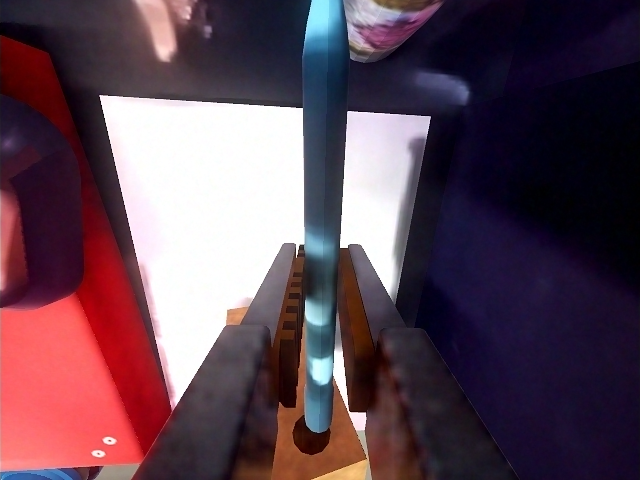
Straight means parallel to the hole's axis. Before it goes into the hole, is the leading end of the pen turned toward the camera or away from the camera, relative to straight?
away
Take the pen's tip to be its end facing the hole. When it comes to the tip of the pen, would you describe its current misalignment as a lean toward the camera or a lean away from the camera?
Away
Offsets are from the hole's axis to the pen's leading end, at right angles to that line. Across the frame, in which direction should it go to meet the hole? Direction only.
left
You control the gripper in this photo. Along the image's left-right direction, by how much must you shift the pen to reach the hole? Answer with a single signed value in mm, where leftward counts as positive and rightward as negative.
+2.7 mm
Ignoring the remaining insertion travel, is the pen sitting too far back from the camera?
No.
